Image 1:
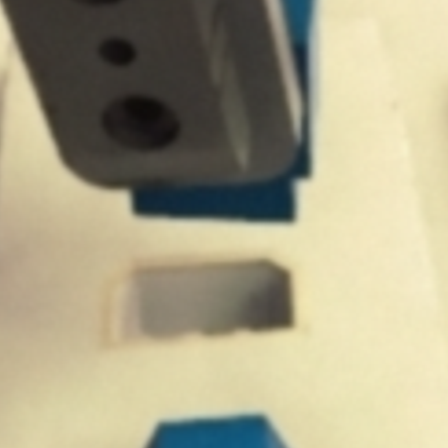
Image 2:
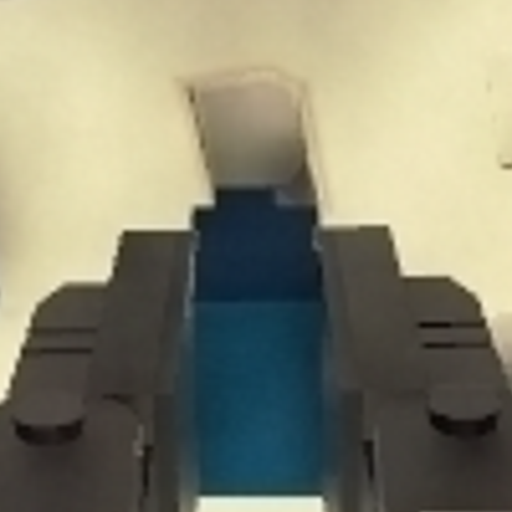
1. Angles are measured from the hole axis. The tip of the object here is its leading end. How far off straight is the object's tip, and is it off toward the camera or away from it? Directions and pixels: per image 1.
4°, away from the camera

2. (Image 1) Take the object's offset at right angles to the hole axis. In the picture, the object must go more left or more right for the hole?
More left

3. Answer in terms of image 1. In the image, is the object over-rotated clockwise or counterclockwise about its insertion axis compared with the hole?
clockwise

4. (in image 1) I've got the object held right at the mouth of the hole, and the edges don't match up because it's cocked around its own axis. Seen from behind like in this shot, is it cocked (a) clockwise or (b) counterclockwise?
a

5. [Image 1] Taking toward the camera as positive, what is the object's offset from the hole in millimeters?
2 mm

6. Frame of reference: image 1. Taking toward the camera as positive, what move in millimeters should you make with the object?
-2 mm

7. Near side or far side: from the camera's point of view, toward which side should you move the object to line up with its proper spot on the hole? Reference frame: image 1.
Far side
